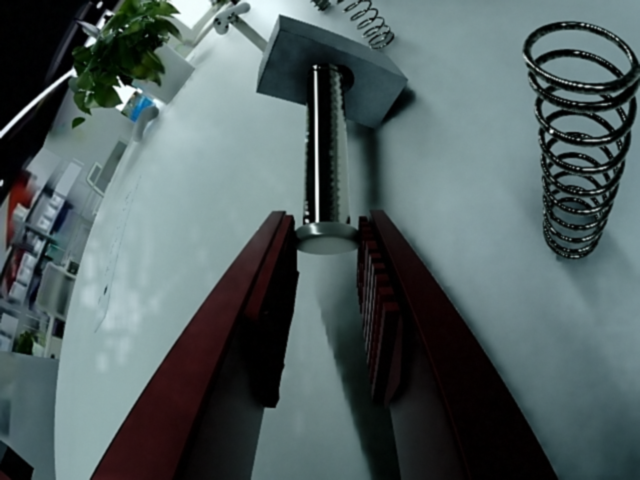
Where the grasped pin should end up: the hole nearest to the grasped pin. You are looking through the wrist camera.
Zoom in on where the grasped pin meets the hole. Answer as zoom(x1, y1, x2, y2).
zoom(260, 40, 430, 210)
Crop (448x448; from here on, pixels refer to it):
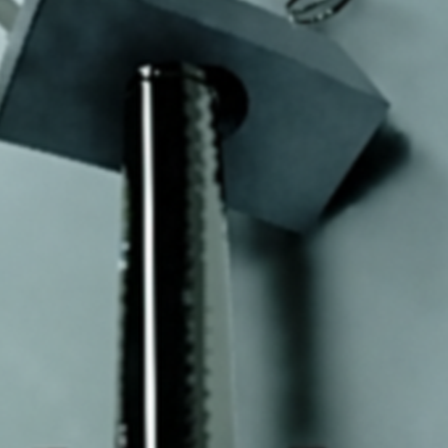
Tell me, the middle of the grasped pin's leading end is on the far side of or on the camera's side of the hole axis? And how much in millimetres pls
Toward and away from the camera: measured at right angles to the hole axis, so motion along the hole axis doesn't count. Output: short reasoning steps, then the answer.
Leading end at (171, 94), hole at (203, 106)
Gap along the axis ≈ 2.5 mm
Pushed straight in, it lands at (168, 87)
Its miss has a component of 29.3 px towards the camera
Scale that way ≈ 6.61 px/mm
Offset = 29.3 / 6.61 = 4.4 mm
So: camera's side, 4.4 mm
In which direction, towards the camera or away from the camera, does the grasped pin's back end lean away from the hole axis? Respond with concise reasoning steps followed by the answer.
Leading end at (171, 94)
30 mm back along its center line: (173, 277)
If it were straight, that would be at (211, 214)
The difference has a component of 57.2 px away from the camera
At about 7.85 px/mm, that's 57.2 / 7.85 = 7.3 mm
Its back end leans asin(7.3 / 30) = 14° that way, so its leading end points towards the camera
So: away
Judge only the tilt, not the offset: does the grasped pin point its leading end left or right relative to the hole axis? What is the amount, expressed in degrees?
right, 12°
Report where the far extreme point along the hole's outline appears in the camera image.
(216, 143)
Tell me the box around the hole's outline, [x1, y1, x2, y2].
[156, 65, 248, 145]
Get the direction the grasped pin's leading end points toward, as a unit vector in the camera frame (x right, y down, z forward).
[0.00, -0.95, 0.30]
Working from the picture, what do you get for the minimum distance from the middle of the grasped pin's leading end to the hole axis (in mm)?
5.5 mm
